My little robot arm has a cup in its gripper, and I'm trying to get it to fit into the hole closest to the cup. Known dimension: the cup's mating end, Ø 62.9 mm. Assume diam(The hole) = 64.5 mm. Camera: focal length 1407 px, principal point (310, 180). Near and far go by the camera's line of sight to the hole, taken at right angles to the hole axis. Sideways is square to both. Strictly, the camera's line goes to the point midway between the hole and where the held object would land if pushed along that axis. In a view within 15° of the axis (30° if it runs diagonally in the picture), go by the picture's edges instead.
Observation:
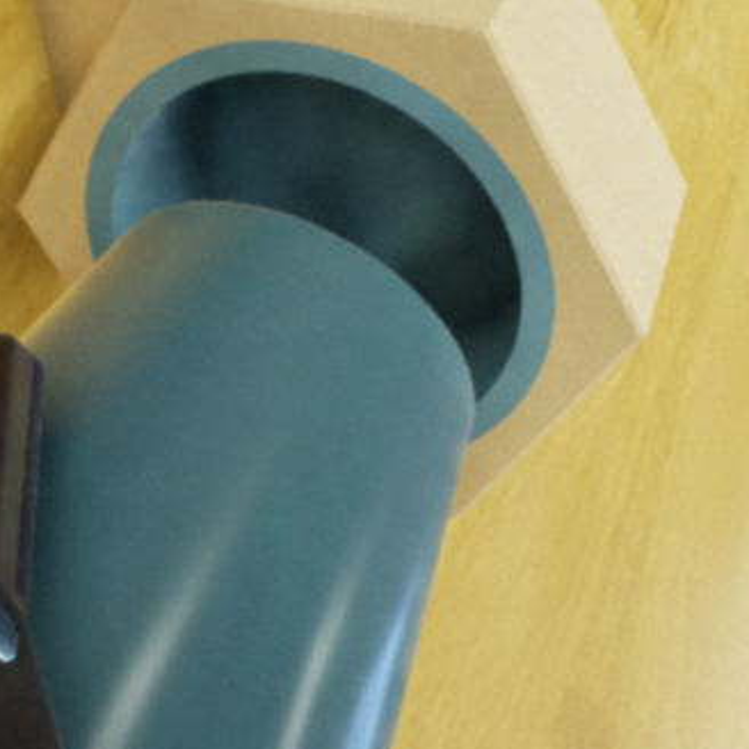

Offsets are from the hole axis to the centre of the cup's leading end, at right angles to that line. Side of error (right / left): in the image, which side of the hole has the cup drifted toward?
Right

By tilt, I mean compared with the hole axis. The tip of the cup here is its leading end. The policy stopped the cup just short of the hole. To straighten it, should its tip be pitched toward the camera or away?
Its tip should be pitched away from the camera.

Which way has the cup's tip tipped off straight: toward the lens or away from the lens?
Toward the lens, by 14.9°.
